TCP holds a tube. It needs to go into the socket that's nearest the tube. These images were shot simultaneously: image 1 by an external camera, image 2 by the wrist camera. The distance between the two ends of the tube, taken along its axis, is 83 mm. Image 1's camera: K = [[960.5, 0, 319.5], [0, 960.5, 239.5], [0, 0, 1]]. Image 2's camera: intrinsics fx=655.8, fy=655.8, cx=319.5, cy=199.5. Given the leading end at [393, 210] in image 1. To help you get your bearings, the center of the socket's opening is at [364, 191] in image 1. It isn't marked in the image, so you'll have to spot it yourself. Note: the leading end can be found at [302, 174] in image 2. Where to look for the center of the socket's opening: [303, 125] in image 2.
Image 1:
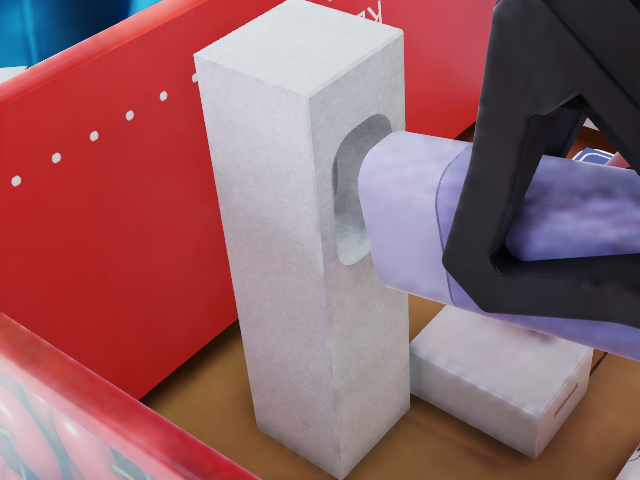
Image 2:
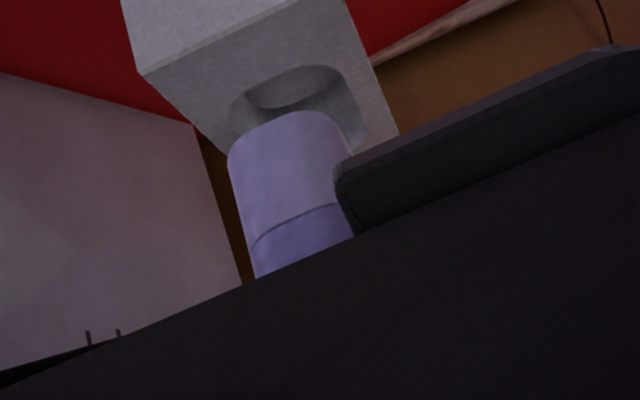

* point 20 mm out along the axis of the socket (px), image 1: [436, 221]
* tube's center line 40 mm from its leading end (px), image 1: [555, 247]
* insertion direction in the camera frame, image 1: [-0.77, -0.36, 0.53]
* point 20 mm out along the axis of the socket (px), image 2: [335, 213]
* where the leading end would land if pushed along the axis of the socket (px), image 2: [287, 129]
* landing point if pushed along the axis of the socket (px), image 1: [355, 194]
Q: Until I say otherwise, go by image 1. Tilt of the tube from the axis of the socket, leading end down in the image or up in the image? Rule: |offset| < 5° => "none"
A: down
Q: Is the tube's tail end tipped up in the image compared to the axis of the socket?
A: yes
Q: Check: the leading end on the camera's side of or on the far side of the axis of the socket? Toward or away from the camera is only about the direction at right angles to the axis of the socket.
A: camera's side
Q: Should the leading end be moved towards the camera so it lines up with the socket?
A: no
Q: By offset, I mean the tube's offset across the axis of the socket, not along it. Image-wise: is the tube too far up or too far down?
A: Too far down
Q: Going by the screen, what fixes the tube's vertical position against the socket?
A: Bring it higher
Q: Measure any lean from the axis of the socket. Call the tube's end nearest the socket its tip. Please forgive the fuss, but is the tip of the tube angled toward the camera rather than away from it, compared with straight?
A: No
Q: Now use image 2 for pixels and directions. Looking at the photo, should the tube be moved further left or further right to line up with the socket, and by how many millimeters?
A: Further right, 3.4 mm
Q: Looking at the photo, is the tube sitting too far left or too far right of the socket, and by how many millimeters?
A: Too far left, 3.4 mm
